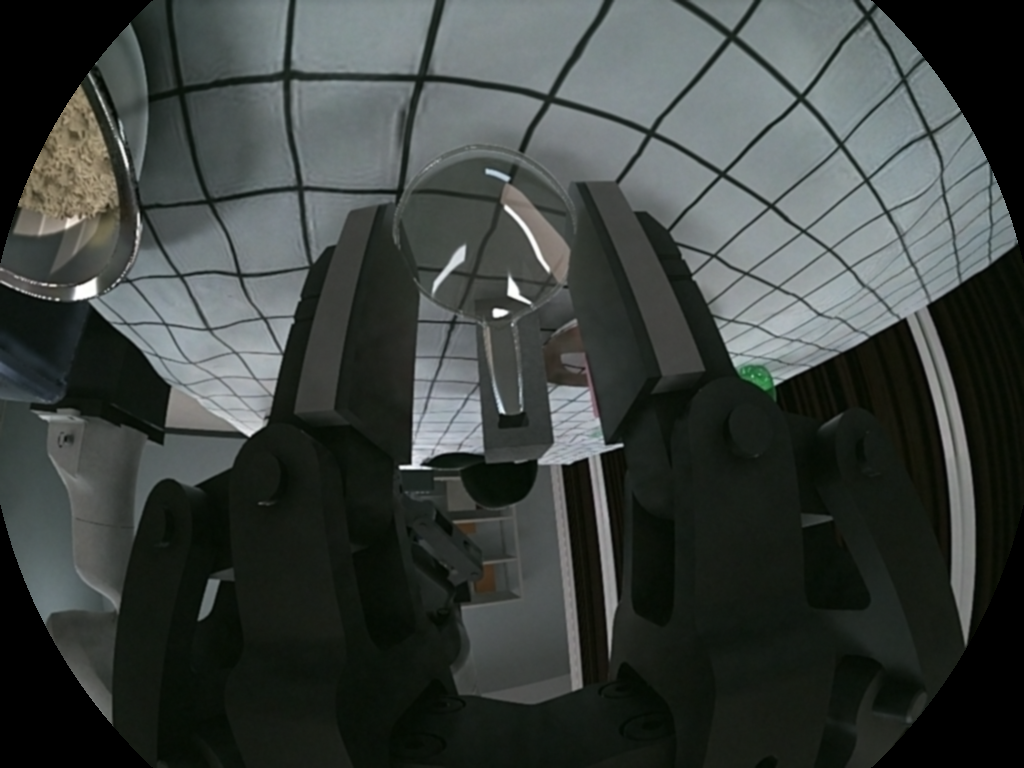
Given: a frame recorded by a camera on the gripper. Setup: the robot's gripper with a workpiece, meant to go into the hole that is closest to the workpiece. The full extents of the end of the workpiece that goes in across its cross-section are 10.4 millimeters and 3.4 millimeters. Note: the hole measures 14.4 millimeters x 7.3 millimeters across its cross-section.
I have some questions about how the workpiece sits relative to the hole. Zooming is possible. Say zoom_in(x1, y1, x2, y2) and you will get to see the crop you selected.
zoom_in(470, 360, 570, 460)
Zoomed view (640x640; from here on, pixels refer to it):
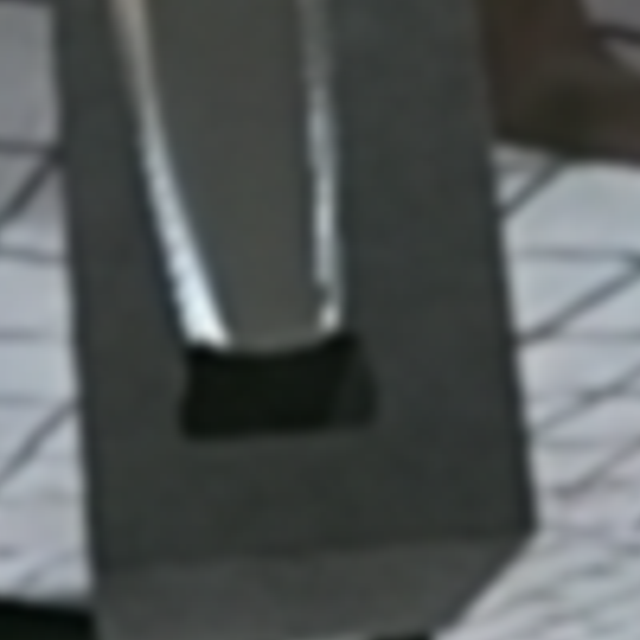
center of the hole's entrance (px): (276, 385)
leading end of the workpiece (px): (266, 332)
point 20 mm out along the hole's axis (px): (292, 309)
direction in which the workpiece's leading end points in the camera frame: [0.03, 0.34, 0.94]
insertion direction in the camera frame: [-0.05, 0.34, 0.94]
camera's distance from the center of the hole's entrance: 16.6 cm
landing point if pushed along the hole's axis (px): (264, 345)
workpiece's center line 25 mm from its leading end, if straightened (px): (286, 223)
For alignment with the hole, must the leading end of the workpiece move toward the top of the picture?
no
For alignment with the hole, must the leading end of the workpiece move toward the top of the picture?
no
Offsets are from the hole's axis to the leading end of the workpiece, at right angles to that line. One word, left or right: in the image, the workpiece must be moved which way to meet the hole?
right
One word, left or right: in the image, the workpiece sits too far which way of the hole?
left
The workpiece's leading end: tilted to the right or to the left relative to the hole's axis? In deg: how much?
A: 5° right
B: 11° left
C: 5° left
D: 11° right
A
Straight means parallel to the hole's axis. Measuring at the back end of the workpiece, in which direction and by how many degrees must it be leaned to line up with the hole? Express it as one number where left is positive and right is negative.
-5°
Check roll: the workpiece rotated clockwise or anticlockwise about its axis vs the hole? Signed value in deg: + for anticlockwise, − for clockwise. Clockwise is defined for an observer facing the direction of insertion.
-1
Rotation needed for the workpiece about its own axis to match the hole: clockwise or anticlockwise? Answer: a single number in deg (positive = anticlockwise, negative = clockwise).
1
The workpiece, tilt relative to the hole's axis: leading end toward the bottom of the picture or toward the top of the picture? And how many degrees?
0°
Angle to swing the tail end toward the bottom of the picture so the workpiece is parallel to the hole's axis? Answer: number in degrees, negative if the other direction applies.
0
